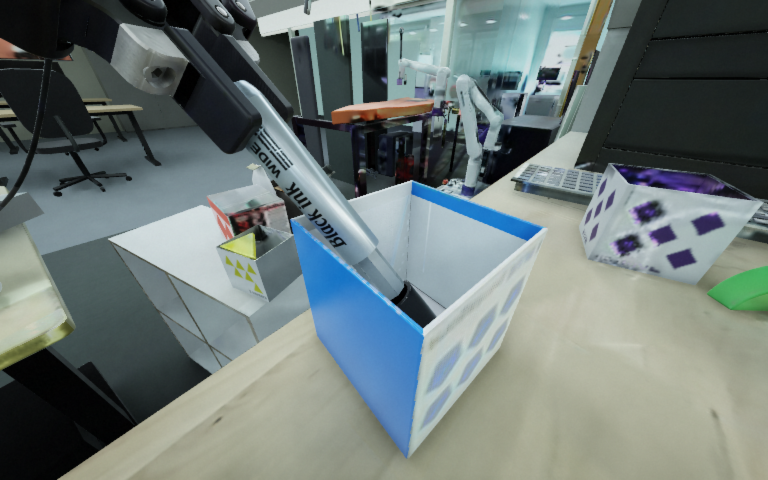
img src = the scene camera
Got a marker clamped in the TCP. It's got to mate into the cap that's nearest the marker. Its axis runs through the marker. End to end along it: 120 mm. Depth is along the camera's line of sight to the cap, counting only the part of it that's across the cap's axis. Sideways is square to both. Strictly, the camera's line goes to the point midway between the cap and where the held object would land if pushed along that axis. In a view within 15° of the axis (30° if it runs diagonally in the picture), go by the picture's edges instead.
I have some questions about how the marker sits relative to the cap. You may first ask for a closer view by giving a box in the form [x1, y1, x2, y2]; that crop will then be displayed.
[300, 180, 440, 320]
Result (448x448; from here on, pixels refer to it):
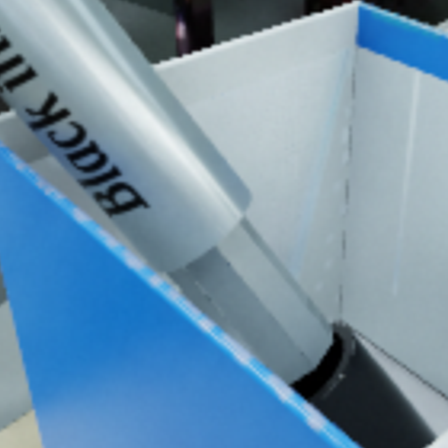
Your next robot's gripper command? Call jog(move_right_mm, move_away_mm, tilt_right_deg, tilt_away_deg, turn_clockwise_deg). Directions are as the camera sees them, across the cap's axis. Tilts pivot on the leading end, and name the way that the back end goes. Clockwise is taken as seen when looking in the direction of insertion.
jog(-0.9, -1.2, -1, 0, 0)
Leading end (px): (296, 354)
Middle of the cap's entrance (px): (303, 369)
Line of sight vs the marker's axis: 62 degrees
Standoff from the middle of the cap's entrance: 0.25 cm
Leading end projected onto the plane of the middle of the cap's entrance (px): (304, 363)
